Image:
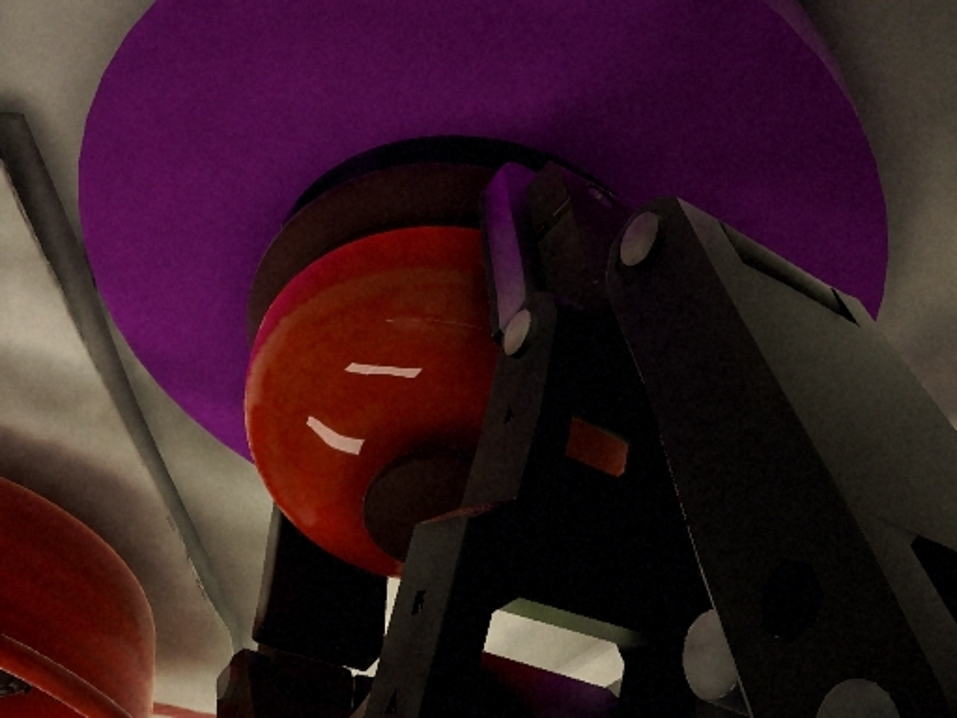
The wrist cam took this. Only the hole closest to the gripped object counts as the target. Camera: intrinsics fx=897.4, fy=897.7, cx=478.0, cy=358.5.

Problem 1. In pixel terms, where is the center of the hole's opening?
(468, 312)
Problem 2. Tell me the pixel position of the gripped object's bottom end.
(446, 340)
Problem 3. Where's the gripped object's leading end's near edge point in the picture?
(478, 160)
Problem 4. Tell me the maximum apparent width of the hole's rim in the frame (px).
403
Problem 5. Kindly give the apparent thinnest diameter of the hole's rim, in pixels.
302
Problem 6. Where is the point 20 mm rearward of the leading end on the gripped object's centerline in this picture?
(441, 411)
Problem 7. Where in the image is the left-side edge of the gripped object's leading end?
(249, 310)
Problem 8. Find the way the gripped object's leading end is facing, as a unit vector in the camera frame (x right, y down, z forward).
[0.02, -0.60, 0.80]
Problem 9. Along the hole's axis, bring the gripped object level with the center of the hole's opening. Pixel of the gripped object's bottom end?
(449, 325)
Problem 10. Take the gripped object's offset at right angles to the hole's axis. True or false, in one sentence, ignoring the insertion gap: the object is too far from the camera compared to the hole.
True, it is too far from the camera.
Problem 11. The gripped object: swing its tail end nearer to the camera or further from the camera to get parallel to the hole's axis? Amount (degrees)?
8 deg further
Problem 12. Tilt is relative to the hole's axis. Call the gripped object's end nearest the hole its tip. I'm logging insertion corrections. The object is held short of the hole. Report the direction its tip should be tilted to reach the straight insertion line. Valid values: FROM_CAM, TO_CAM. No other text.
TO_CAM
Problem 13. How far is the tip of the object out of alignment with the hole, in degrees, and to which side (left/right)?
4 degrees, left
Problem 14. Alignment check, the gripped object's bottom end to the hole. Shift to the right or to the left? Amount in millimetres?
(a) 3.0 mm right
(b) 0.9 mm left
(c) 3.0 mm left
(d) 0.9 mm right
a
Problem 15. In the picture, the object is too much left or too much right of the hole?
Too much left
